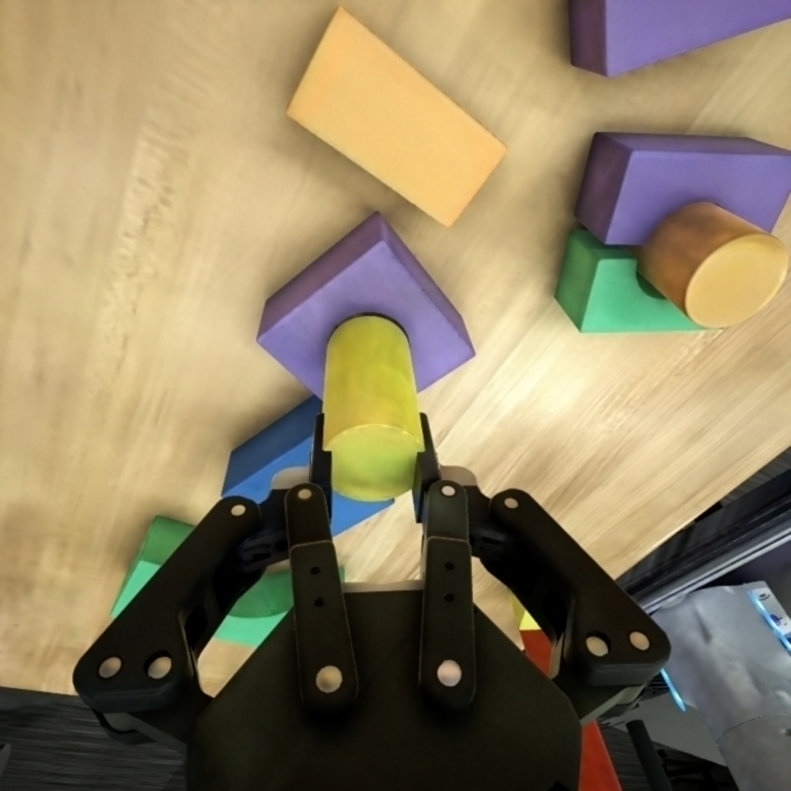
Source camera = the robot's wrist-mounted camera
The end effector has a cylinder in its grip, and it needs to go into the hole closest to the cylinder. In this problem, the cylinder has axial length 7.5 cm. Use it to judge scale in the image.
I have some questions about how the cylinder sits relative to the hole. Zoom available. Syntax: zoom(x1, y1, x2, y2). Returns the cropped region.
zoom(240, 260, 470, 490)
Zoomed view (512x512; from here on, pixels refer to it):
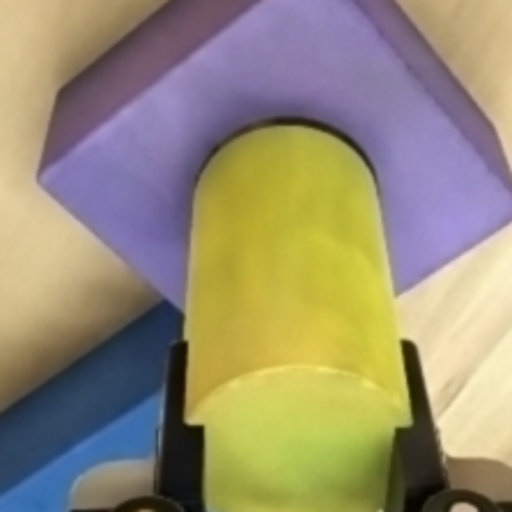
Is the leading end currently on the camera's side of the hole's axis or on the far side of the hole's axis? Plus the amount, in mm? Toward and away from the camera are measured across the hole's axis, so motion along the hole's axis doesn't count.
Camera's side, 1.8 mm
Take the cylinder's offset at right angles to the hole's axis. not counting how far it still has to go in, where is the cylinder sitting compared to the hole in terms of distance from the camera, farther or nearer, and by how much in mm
nearer, 1.8 mm
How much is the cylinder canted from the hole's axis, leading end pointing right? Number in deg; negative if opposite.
1
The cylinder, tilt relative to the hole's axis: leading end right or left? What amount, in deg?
Right, 1°
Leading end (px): [285, 204]
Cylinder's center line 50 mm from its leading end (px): [292, 358]
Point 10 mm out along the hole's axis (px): [288, 223]
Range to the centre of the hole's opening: 24.3 cm
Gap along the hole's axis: 5.0 mm
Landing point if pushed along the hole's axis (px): [285, 191]
